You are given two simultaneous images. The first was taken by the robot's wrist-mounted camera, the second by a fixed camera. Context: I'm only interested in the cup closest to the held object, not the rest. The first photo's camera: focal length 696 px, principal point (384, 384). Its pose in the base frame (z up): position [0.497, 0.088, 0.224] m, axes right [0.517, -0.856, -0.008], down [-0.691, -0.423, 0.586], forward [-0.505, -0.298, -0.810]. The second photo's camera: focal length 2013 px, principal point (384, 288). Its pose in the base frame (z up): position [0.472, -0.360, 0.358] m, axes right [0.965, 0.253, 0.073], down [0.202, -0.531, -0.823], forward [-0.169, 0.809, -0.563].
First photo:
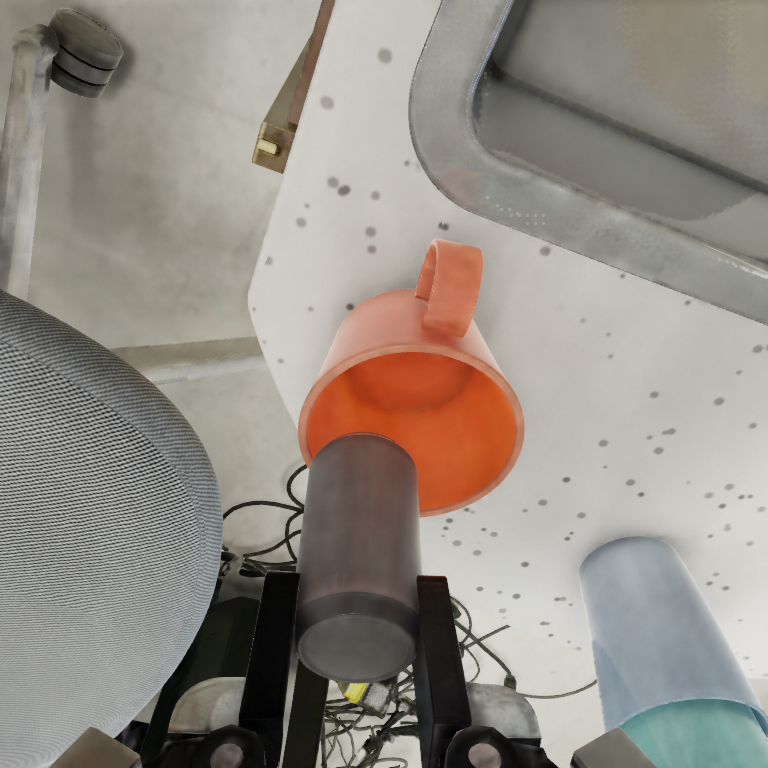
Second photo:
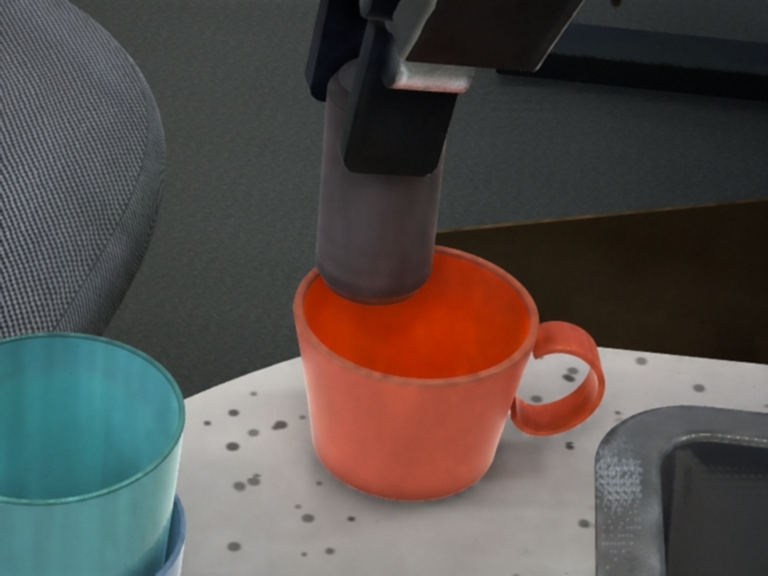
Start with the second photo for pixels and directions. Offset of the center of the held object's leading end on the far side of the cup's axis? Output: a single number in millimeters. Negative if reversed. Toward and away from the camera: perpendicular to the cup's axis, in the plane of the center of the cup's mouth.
9.0
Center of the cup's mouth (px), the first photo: (410, 440)
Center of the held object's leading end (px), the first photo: (363, 466)
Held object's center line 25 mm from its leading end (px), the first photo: (360, 539)
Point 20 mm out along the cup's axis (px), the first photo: (413, 496)
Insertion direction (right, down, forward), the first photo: [0.01, -0.59, 0.81]
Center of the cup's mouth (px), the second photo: (416, 309)
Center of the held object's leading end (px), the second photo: (372, 277)
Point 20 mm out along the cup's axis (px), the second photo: (424, 238)
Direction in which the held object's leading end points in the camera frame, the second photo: [-0.08, 0.82, 0.57]
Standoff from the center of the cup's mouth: 1.8 mm
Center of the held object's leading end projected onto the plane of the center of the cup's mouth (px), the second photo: (371, 283)
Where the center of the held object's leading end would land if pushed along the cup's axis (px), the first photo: (363, 461)
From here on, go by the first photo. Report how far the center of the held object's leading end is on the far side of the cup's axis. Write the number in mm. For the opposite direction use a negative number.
7.5
